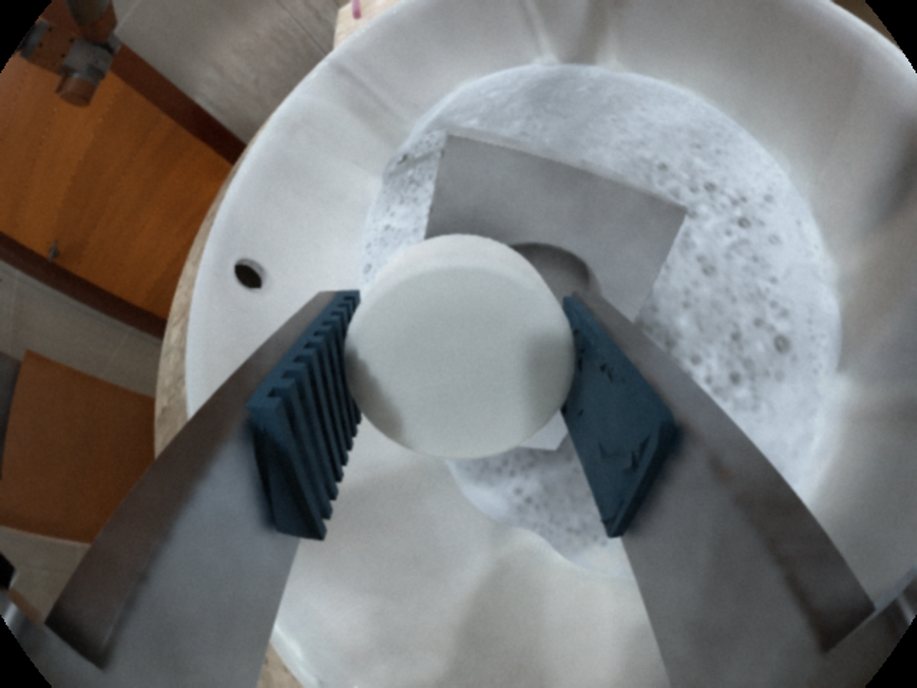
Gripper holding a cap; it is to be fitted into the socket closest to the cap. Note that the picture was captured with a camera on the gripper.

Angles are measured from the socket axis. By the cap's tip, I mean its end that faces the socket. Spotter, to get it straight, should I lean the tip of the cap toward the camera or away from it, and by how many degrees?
Toward the camera, 13°
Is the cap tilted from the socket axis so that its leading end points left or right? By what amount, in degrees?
left, 2 deg
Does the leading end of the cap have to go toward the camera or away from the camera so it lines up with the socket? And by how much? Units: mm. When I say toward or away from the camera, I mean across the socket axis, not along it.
away, 10 mm
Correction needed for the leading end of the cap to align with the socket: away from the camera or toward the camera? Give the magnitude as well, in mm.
away, 10 mm
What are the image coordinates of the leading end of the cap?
(459, 327)
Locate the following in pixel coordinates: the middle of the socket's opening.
(527, 316)
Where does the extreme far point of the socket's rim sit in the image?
(531, 373)
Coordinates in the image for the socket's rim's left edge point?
(449, 327)
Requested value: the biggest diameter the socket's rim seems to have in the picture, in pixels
156 px
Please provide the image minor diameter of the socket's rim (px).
129 px
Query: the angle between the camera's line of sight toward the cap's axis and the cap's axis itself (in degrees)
23 deg
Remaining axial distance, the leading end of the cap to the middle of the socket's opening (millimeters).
15 mm
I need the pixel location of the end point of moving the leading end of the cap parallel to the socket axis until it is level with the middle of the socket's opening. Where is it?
(459, 292)
